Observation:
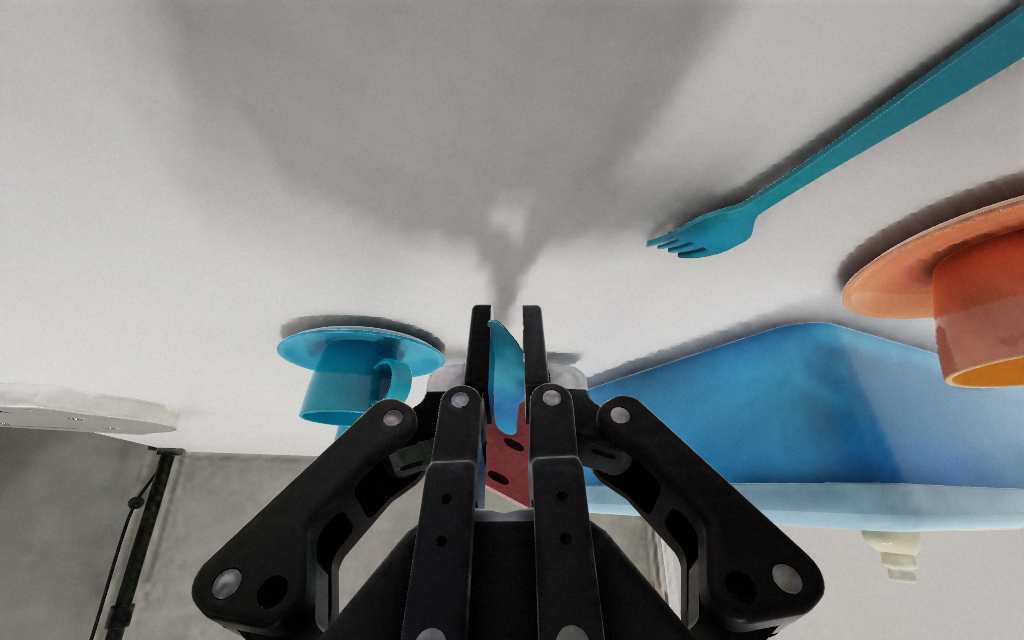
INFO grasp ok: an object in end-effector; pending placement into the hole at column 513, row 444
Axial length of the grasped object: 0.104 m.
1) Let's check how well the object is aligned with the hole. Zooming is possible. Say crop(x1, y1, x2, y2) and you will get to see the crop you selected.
crop(430, 380, 530, 480)
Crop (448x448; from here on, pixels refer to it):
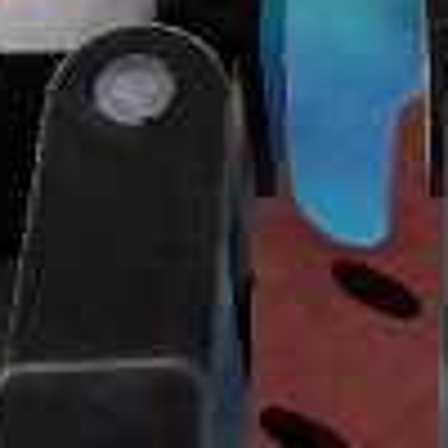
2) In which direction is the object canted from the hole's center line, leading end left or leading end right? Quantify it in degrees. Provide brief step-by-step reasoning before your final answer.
Leading end at (341,232)
50 mm back along its center line: (342,59)
If it were straight, that would be at (419,160)
The difference has a component of 74.2 px left
At about 10.47 px/mm, that's 74.2 / 10.47 = 7.1 mm
Its back end leans asin(7.1 / 50) = 8° that way, so its leading end points right
=> 8° right
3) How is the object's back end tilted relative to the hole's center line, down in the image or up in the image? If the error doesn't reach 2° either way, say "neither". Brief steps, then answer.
Leading end at (341,232)
50 mm back along its center line: (342,59)
If it were straight, that would be at (419,160)
The difference has a component of 101.5 px up in the image
At about 10.61 px/mm, that's 101.5 / 10.61 = 9.6 mm
Its back end leans asin(9.6 / 50) = 11° that way, so its leading end points down in the image
=> Up
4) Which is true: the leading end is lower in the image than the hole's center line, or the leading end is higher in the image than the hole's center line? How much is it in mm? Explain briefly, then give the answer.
Leading end at (341,232), hole at (375,289)
Gap along the axis ≈ 29.7 mm
Pushed straight in, it lands at (308,263)
Its miss has a component of 25.0 px up in the image
Scale that way ≈ 7.92 px/mm
Offset = 25.0 / 7.92 = 3.2 mm
=> 3.2 mm higher
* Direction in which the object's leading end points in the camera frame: [-0.01, 0.54, 0.84]
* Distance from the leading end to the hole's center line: 9.5 mm
